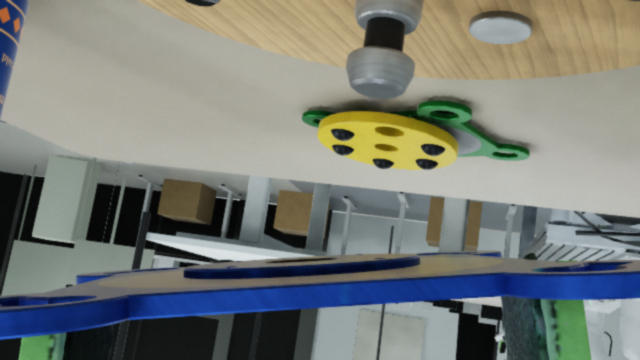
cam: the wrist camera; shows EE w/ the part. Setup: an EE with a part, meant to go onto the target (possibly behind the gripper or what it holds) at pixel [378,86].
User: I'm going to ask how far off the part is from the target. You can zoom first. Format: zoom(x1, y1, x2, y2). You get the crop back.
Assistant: zoom(110, 40, 420, 350)
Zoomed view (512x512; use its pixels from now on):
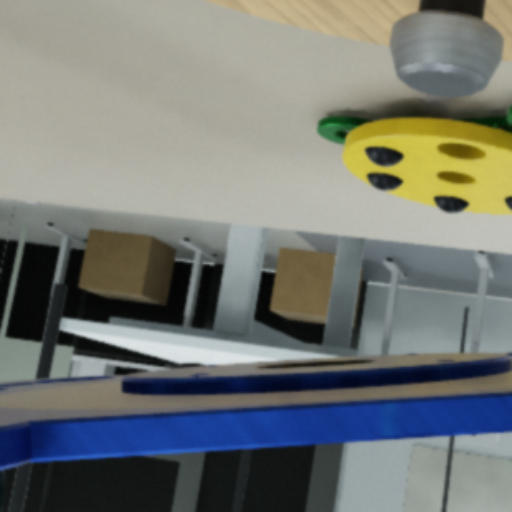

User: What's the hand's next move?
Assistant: Swing the part's rear end 12 degrees left and 6 degrees toward the camera, pivoting on its leading end. Shift the part 8.9 mm right and 9.4 mm toward the camera. Then push it straight on.

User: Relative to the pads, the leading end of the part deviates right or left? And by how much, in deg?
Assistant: 0 degrees

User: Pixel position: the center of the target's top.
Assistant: (443,77)

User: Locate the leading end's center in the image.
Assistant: (317,362)

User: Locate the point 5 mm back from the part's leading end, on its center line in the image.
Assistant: (319,408)

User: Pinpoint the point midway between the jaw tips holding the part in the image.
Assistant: (315,294)

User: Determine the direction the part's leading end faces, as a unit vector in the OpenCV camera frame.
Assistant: [-0.05, -1.00, 0.08]

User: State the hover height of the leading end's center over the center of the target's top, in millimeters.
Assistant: 31.0 mm

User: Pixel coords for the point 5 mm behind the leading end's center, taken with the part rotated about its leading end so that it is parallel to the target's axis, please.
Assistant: (310,408)

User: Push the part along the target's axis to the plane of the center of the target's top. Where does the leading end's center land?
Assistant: (358,92)
